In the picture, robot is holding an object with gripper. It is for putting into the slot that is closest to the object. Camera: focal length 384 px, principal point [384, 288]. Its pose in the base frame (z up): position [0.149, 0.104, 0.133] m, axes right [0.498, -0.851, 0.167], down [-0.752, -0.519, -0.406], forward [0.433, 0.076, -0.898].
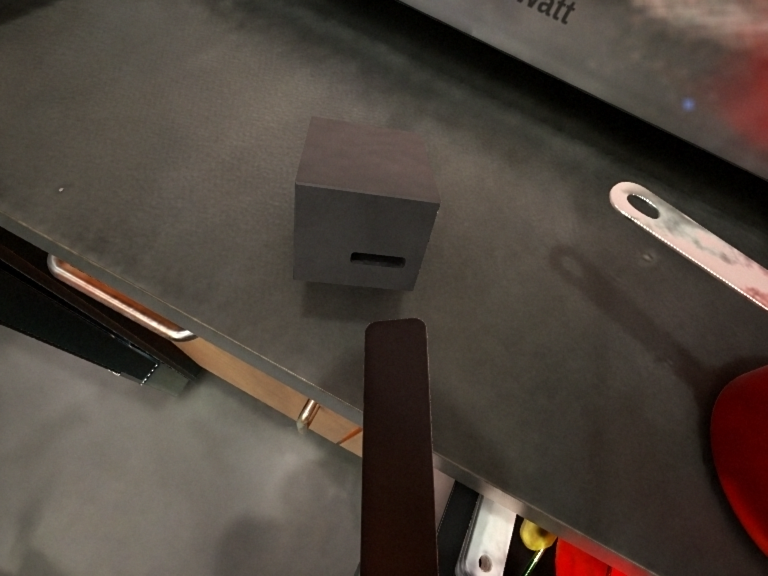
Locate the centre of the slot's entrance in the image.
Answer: [378, 260]

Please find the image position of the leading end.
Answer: [395, 321]

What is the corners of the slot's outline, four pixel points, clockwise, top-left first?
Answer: [351, 251], [406, 257], [403, 268], [349, 263]

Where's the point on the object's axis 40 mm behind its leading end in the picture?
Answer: [398, 518]

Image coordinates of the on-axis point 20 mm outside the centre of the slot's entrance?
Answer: [381, 314]

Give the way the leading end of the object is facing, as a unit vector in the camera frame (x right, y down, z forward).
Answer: [0.01, -0.67, 0.74]

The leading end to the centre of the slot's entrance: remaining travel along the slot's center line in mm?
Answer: 23 mm

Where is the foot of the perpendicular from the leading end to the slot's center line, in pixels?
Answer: [381, 324]

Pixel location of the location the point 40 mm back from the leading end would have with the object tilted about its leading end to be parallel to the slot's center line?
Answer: [413, 519]

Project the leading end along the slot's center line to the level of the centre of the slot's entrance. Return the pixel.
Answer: [389, 257]

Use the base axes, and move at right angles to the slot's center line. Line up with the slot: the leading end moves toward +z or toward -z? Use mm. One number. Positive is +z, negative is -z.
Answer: -1

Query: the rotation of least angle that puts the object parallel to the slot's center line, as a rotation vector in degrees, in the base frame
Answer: [1, 0, 3]

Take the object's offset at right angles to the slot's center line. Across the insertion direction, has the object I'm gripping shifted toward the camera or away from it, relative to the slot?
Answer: It has shifted toward the camera.

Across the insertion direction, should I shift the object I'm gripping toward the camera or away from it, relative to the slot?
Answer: I should shift it away from the camera.

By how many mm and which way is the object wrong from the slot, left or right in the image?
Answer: 3 mm right

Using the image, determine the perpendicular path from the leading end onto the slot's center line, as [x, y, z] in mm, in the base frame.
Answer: [-1.9, 2.2, -1.4]

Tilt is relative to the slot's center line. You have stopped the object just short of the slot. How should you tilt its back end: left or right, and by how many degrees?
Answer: Right, 3°

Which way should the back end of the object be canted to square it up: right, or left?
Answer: It should be canted right.

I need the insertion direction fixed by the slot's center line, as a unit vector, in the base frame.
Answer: [0.80, 0.45, -0.39]

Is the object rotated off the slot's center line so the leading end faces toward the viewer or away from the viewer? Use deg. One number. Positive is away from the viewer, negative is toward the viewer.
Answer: +1

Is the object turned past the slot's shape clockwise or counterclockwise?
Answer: counterclockwise

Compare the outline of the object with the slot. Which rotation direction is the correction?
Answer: Clockwise
